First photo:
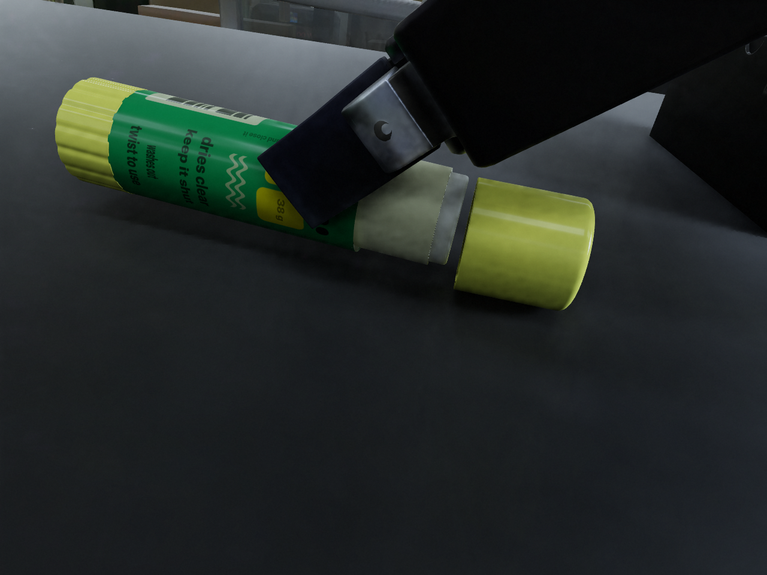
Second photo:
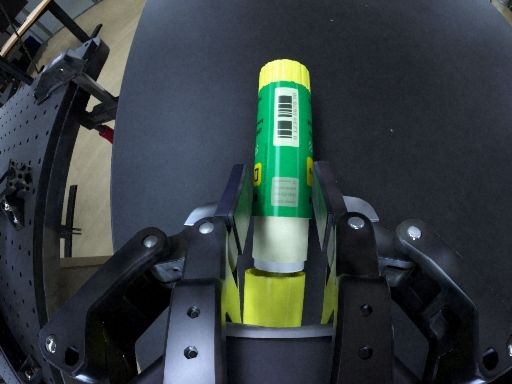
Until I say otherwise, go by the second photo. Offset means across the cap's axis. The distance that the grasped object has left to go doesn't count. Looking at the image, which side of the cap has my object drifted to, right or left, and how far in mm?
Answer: Right, 1.7 mm
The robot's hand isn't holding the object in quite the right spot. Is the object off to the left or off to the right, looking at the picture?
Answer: It's off to the right.
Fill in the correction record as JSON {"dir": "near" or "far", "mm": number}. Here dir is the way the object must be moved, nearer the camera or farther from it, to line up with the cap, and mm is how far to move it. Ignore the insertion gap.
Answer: {"dir": "far", "mm": 2.4}
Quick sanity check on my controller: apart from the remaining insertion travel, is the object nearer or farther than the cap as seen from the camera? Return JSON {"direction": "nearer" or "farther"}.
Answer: {"direction": "nearer"}
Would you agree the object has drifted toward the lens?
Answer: Yes
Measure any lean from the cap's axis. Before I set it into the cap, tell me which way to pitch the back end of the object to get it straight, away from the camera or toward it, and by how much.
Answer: Away from the camera by 3°
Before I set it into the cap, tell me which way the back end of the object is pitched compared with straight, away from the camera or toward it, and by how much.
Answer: Toward the camera by 3°
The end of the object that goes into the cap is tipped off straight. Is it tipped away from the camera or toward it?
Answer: away
